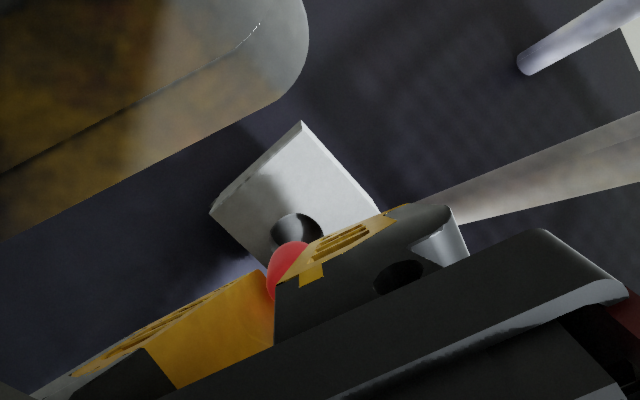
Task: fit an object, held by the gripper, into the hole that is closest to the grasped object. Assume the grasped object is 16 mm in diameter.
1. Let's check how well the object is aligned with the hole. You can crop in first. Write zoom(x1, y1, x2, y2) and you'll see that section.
zoom(250, 200, 370, 320)
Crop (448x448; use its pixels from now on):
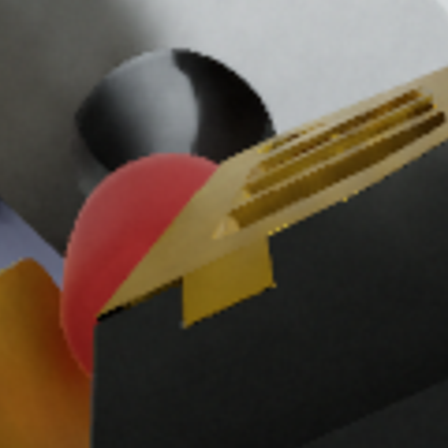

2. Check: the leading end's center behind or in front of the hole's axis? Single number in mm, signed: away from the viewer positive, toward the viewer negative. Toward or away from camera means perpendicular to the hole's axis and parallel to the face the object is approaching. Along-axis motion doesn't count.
4

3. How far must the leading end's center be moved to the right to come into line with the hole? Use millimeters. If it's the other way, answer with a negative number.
0

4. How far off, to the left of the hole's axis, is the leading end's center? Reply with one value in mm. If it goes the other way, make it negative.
0

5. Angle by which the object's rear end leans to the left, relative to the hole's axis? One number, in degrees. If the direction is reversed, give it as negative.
3

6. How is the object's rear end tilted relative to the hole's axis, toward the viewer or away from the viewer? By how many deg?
toward, 3 deg
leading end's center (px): (173, 246)
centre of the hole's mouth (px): (173, 147)
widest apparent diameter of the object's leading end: 202 px
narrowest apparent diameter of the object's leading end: 188 px
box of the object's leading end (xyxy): [72, 151, 273, 339]
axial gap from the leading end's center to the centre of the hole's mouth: 10 mm
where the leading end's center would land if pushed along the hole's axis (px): (172, 195)
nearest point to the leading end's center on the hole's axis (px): (174, 195)
